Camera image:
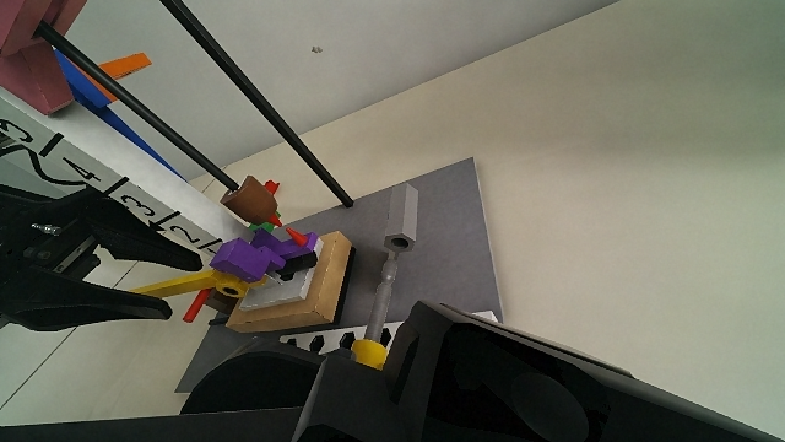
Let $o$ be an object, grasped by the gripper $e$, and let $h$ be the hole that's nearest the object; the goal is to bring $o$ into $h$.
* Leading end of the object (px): [391, 260]
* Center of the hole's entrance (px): [399, 243]
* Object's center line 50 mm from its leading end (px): [366, 359]
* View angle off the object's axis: 53°
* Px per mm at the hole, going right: 1.8
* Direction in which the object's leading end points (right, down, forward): [0.20, -0.68, 0.70]
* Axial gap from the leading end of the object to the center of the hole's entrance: 9.7 mm
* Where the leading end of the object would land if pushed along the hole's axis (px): [393, 246]

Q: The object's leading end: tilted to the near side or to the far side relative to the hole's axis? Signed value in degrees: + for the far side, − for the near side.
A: 4

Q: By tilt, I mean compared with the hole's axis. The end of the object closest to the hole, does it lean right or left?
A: It leans right.

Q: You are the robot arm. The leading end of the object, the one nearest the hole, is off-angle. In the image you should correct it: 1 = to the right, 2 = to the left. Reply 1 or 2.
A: 2

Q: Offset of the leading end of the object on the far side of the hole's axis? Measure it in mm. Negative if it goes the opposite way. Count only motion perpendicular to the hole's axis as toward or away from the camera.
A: 2.7

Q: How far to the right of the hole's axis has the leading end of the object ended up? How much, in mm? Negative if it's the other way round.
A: -2.9

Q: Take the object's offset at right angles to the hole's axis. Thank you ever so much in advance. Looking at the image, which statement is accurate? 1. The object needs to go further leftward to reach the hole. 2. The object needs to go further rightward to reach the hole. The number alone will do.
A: 2
